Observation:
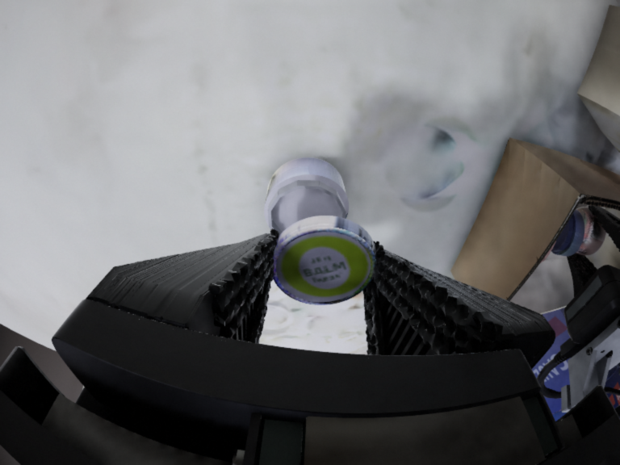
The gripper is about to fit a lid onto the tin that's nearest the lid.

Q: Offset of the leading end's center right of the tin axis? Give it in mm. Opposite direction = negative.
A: +6
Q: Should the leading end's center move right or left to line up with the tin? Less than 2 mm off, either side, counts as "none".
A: left
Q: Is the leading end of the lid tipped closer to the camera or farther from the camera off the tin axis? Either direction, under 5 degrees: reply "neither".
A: farther
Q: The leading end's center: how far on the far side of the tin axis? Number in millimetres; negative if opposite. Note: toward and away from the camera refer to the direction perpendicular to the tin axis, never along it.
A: +4
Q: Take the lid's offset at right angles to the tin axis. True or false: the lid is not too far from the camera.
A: False
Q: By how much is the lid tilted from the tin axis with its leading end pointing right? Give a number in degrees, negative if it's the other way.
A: +5
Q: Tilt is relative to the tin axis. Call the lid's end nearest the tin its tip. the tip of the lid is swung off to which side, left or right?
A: right
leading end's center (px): (323, 260)
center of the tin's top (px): (306, 219)
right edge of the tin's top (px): (346, 216)
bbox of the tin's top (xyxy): [268, 185, 345, 247]
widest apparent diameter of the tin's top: 78 px
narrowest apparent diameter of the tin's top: 62 px
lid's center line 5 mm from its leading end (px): (323, 268)
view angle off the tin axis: 38 degrees
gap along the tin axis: 22 mm
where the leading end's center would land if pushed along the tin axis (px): (319, 225)
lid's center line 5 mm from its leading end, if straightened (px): (324, 269)
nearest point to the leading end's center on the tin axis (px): (308, 253)
